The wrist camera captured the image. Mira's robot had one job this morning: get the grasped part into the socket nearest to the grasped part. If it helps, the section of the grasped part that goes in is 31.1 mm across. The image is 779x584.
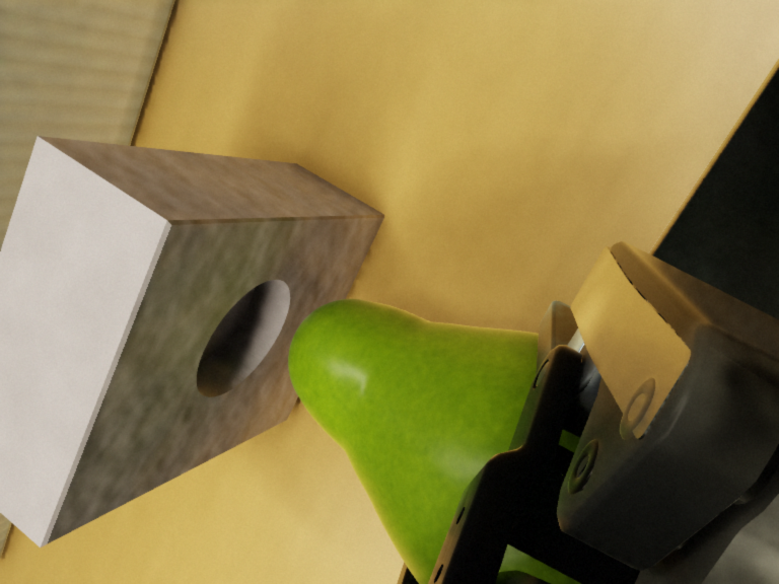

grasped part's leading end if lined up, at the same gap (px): (283, 364)
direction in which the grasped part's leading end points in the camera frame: [-0.81, -0.51, 0.30]
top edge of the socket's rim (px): (285, 282)
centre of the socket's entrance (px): (245, 339)
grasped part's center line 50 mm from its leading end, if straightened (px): (471, 439)
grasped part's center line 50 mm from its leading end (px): (470, 440)
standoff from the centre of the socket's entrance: 12.5 mm
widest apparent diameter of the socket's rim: 139 px
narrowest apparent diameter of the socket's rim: 56 px
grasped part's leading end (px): (304, 329)
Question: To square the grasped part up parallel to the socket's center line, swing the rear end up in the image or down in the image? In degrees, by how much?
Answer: up, 1°
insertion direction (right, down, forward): [-0.82, -0.50, 0.29]
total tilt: 1°
